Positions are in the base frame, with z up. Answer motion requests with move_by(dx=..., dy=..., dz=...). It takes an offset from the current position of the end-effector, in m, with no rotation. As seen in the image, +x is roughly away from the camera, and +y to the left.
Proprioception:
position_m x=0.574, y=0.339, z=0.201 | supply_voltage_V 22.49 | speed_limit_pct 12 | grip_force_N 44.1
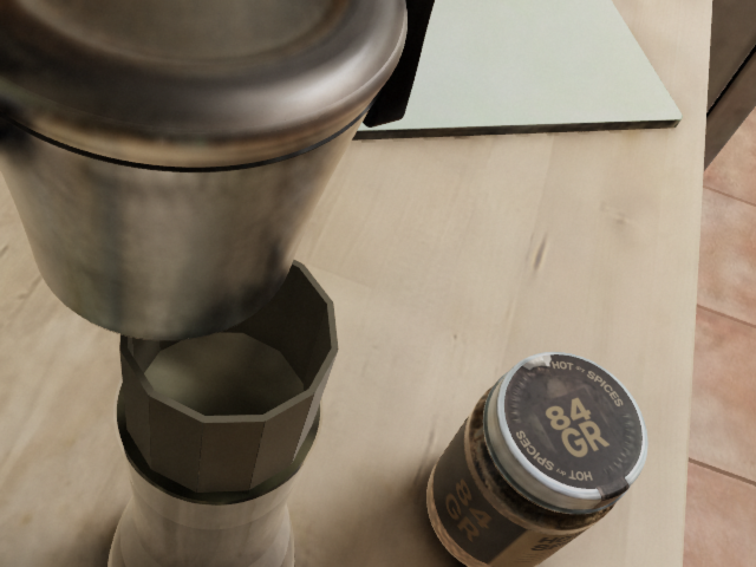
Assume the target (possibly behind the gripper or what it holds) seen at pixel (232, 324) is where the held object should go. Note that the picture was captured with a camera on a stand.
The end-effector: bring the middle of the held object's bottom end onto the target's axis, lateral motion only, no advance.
move_by(dx=-0.014, dy=-0.013, dz=0.000)
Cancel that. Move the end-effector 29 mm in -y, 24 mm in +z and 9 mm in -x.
move_by(dx=-0.009, dy=-0.029, dz=0.024)
